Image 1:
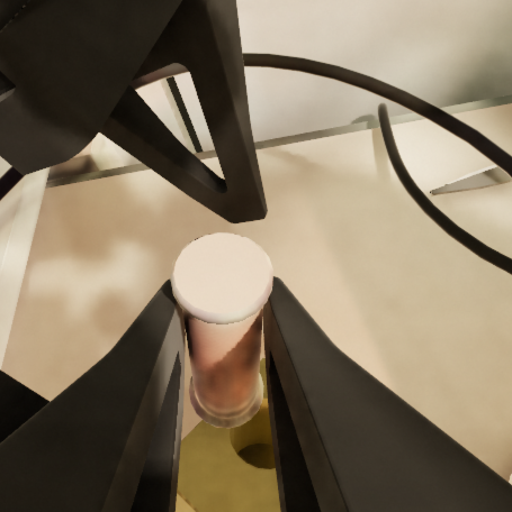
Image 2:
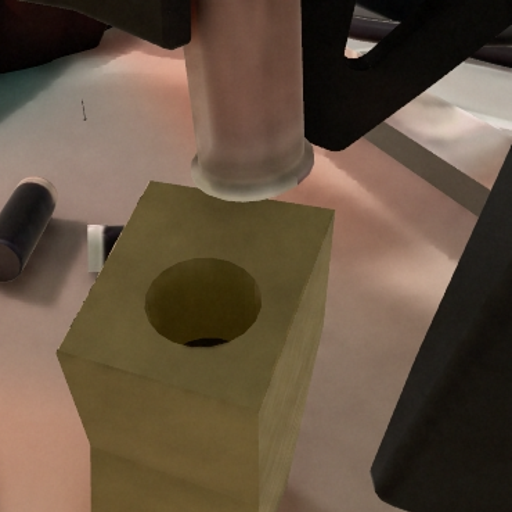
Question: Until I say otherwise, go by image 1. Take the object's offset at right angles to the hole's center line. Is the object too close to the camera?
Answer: Yes.
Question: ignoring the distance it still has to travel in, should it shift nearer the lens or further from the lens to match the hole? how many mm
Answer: further from the lens, 4 mm
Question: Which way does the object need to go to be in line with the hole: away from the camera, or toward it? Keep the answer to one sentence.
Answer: It needs to go away from the camera.
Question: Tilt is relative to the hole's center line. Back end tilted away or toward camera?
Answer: toward
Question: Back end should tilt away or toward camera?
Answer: away
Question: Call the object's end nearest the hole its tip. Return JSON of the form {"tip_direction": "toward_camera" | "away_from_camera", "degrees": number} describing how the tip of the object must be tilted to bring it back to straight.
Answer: {"tip_direction": "toward_camera", "degrees": 9}
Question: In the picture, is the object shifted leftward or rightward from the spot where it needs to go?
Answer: It's shifted leftward.
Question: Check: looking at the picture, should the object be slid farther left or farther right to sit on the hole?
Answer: Farther right
